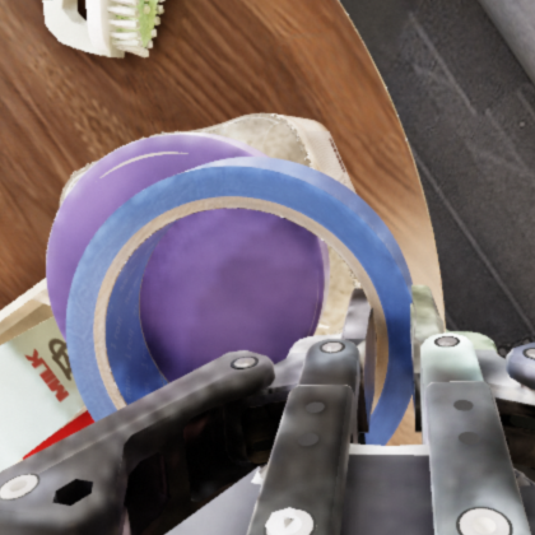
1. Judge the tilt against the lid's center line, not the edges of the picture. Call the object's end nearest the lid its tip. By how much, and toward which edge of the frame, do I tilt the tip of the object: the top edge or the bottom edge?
4° toward the bottom edge
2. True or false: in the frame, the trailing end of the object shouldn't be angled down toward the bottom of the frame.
True
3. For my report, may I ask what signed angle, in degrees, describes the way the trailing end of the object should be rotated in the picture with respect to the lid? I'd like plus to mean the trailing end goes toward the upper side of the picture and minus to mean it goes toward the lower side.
+4°
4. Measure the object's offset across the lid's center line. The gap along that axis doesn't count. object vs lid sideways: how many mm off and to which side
26.2 mm, right
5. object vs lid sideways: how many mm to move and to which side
26.2 mm, left
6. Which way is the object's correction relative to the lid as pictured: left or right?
Left
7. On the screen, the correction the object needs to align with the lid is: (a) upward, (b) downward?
(a) upward
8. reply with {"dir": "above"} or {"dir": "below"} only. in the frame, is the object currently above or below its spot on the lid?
{"dir": "below"}
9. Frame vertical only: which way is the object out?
Toward the bottom
